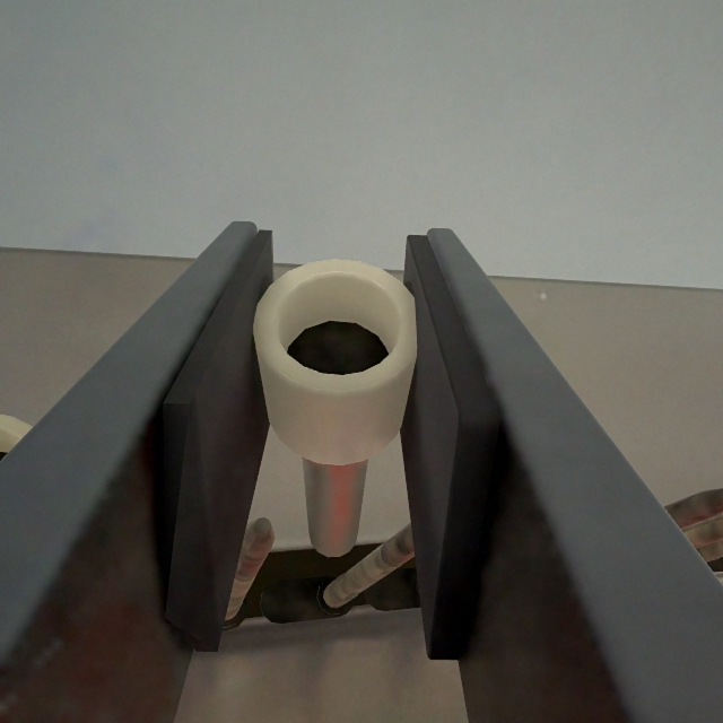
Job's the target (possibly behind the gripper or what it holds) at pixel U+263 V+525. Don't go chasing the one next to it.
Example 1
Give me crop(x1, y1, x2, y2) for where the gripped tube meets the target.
crop(220, 440, 460, 680)
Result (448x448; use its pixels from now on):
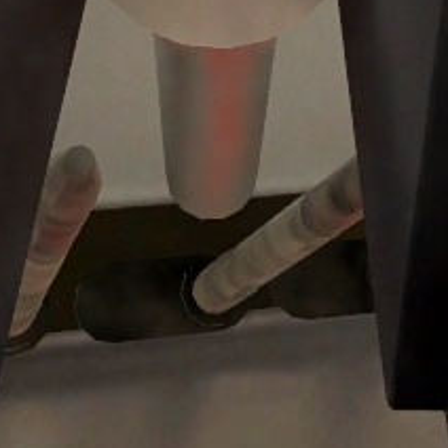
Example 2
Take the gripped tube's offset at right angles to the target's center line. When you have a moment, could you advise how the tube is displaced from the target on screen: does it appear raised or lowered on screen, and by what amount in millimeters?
Lowered, 2 mm
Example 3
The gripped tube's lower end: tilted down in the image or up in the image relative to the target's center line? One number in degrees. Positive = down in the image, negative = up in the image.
3
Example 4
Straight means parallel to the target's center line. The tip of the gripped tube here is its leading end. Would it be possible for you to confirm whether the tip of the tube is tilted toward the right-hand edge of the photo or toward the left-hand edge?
It is tilted toward the right-hand edge.
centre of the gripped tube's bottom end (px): (211, 173)
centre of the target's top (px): (80, 160)
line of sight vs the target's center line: 16°
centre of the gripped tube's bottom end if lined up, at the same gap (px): (84, 150)
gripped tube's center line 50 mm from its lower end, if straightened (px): (326, 43)
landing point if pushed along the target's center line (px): (204, 182)
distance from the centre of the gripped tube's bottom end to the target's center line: 17 mm
